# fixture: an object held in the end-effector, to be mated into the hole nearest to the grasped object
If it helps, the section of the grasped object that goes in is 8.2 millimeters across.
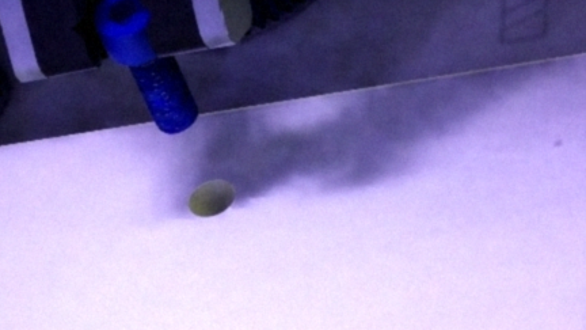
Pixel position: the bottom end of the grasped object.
(177, 117)

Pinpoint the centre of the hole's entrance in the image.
(211, 197)

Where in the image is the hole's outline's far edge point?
(204, 182)

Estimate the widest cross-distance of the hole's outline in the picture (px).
48

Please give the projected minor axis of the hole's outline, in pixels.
33

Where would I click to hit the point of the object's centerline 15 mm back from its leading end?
(150, 61)

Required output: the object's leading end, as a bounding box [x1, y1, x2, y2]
[156, 100, 199, 134]

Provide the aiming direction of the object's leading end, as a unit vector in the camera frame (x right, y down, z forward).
[0.33, 0.63, 0.70]

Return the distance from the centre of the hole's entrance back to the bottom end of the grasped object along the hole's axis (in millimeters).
24.9

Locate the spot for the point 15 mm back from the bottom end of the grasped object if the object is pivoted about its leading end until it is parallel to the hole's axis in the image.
(151, 60)

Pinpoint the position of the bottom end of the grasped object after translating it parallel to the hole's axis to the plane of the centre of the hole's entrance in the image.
(219, 207)

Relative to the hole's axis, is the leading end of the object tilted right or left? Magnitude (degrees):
1 degree right

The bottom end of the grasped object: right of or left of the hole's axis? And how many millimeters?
0.6 mm right

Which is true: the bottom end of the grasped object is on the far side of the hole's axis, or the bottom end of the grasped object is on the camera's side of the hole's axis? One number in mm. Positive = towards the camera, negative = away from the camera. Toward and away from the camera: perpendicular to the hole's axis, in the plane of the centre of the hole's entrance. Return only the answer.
3.3

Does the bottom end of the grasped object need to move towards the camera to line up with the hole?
no
